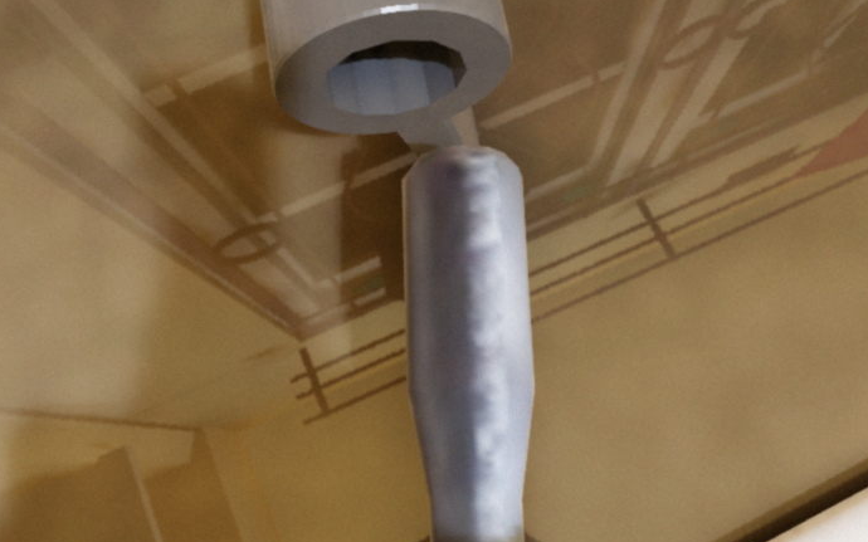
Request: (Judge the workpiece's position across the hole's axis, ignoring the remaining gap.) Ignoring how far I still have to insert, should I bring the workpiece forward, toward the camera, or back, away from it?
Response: I should bring it forward.
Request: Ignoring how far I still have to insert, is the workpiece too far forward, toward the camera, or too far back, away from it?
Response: It's too far back.
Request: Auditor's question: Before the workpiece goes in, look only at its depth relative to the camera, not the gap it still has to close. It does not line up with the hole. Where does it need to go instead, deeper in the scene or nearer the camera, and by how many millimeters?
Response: Nearer the camera, 0.7 mm
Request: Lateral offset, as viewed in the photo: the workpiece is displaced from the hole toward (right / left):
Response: Right
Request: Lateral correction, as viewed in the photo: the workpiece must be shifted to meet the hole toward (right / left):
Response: Left
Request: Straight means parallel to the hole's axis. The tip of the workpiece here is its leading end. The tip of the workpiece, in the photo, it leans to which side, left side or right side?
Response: right
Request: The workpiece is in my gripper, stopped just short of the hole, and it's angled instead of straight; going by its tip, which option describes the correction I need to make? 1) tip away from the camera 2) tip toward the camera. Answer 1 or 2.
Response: 1
